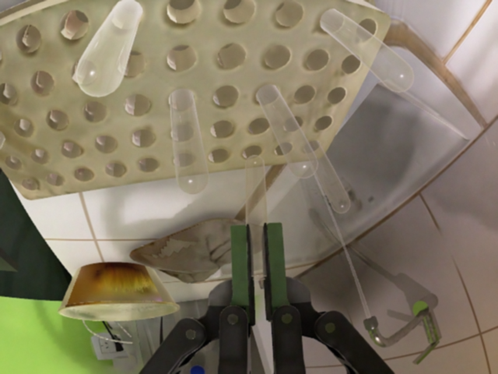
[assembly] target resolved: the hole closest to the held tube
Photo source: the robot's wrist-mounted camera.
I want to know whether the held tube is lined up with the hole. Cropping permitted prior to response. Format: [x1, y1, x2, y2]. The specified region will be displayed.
[200, 130, 300, 230]
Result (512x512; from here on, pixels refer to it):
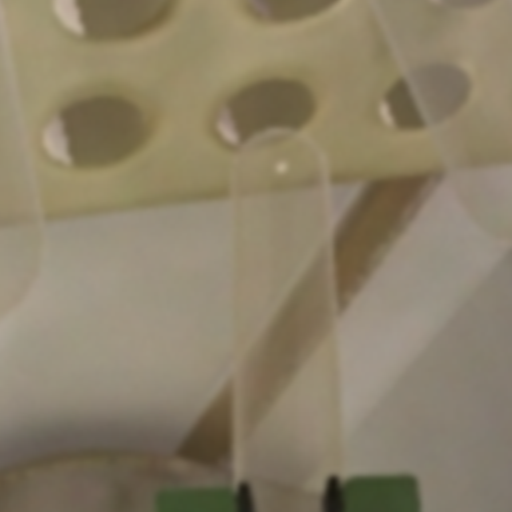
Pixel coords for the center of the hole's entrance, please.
(267, 113)
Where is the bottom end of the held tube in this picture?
(278, 138)
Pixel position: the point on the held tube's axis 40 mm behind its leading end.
(288, 448)
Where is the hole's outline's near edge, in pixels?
(256, 81)
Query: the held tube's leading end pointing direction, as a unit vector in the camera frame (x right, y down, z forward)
[-0.01, -0.85, 0.52]
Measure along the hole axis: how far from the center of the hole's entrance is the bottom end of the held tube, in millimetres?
4 mm
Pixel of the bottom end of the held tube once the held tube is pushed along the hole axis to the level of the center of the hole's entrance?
(269, 114)
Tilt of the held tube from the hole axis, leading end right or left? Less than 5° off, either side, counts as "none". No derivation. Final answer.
right
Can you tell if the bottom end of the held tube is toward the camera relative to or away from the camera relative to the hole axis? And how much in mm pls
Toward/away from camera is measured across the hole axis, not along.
0 mm
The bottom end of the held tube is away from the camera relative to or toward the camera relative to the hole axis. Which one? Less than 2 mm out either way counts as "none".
none
